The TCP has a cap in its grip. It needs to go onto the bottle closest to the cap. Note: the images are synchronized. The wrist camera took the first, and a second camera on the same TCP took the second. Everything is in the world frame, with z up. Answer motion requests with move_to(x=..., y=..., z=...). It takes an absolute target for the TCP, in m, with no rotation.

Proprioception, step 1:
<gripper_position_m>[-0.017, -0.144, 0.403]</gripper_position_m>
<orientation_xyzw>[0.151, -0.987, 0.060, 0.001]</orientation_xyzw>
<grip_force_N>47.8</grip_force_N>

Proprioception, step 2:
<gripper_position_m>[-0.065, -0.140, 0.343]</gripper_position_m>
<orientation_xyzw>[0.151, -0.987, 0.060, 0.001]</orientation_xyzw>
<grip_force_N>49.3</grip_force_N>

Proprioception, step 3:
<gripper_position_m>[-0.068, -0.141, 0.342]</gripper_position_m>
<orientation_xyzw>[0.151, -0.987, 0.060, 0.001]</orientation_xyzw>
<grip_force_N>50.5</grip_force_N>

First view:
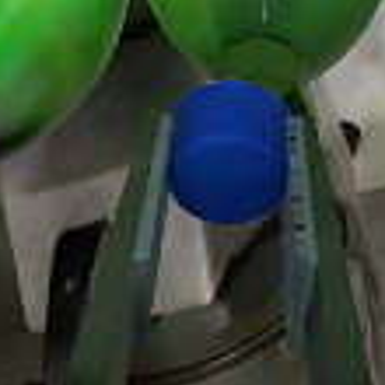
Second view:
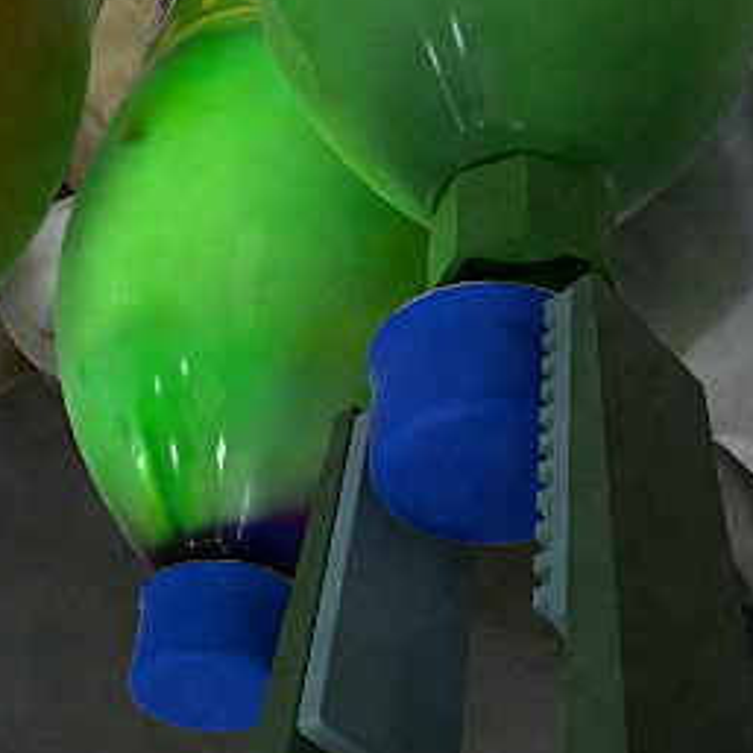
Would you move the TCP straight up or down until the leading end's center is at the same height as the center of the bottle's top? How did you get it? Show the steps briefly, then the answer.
Now at [-0.068, -0.141, 0.342]
Move by [0.000, 0.000, -0.005]
x: -0.068 + 0.000 = -0.068
y: -0.141 + 0.000 = -0.141
z: 0.342 - 0.005 = 0.337
Answer: move_to(x=-0.068, y=-0.141, z=0.337)
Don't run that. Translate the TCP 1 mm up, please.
move_to(x=-0.068, y=-0.141, z=0.343)
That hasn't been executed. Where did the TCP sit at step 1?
[-0.017, -0.144, 0.403]
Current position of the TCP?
[-0.068, -0.141, 0.342]
